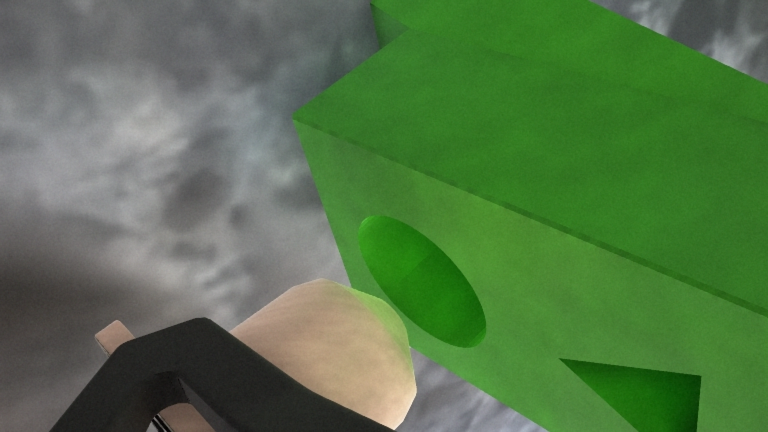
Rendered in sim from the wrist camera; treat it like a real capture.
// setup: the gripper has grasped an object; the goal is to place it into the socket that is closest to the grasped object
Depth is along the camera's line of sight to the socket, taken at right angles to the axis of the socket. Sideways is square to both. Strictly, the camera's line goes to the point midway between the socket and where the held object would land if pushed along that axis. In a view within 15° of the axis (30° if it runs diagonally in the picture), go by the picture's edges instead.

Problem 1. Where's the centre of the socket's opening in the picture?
(419, 283)
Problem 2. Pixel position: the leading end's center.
(389, 317)
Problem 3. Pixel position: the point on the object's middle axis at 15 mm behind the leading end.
(327, 370)
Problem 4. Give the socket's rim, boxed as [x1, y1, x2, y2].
[358, 215, 486, 347]
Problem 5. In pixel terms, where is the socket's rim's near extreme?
(447, 255)
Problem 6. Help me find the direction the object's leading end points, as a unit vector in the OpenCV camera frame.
[0.73, -0.56, 0.40]
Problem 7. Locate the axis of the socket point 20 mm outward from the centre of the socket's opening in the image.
(347, 352)
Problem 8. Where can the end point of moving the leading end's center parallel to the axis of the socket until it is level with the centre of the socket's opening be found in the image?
(428, 280)
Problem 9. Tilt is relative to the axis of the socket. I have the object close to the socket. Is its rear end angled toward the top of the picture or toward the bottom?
Top
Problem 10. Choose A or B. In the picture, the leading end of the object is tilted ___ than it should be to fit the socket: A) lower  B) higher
A
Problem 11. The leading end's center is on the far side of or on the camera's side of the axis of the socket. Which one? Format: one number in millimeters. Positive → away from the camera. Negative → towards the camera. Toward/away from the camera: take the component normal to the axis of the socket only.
-4
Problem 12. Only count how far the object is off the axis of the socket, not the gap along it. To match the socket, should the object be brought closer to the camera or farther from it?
Farther
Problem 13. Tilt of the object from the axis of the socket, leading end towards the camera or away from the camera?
towards
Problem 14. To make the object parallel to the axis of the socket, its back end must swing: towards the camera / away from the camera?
towards
